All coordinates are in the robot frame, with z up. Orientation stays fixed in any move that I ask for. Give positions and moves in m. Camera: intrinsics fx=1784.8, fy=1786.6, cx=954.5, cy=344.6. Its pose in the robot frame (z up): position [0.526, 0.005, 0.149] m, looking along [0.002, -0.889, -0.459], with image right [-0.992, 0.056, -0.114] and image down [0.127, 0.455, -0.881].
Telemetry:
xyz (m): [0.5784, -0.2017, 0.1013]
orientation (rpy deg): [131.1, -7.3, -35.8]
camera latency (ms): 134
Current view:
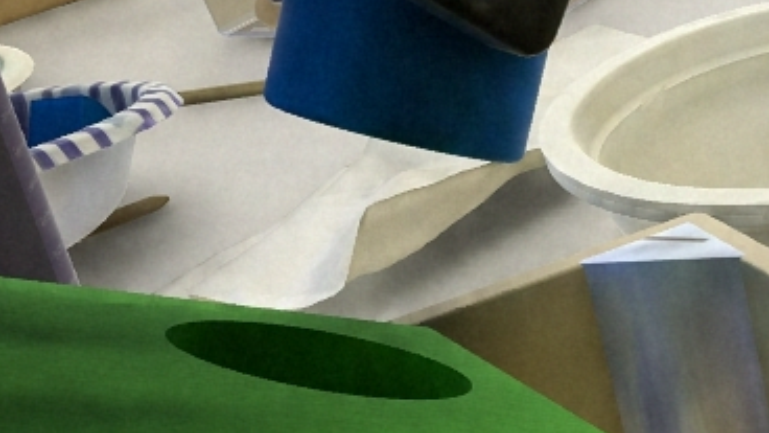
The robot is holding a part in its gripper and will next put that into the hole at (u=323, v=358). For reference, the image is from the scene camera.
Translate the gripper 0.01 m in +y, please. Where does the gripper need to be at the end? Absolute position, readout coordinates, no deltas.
[0.5784, -0.1917, 0.1013]

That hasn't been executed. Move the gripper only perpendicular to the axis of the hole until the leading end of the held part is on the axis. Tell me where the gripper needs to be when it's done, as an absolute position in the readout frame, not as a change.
[0.5736, -0.1760, 0.1086]
